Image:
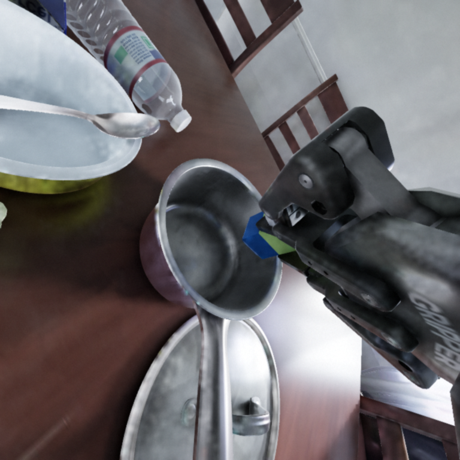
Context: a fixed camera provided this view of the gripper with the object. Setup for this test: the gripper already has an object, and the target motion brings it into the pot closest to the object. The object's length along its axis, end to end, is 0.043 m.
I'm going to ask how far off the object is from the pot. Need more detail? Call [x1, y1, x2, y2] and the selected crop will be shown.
[130, 120, 380, 370]
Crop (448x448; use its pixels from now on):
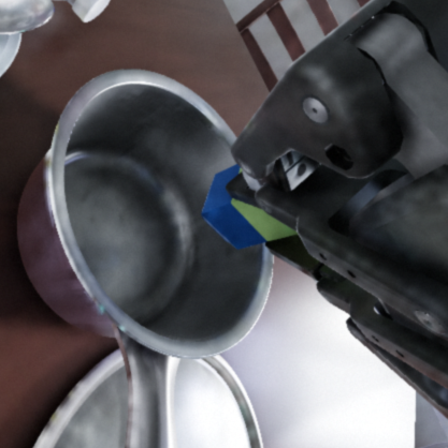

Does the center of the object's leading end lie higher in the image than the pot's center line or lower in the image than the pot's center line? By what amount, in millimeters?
lower, 14 mm

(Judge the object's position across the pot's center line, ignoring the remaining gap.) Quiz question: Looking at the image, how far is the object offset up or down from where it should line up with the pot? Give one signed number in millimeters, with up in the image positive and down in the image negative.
-14 mm

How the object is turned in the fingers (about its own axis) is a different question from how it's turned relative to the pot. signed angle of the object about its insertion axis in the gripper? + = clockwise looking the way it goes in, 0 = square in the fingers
-9°

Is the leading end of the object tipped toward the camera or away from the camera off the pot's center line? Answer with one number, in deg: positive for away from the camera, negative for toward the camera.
-1

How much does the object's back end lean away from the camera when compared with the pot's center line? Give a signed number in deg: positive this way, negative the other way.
+1

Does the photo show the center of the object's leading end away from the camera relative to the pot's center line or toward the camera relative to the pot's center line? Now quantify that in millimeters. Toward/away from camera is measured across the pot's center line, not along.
away, 18 mm

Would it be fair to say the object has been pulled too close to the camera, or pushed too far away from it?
pushed

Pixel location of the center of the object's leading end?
(219, 213)

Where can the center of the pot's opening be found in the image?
(189, 199)

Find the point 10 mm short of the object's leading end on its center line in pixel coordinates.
(233, 208)

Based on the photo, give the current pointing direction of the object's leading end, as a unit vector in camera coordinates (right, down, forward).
[-0.69, 0.32, 0.65]

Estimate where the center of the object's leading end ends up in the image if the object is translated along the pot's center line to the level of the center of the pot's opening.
(216, 214)
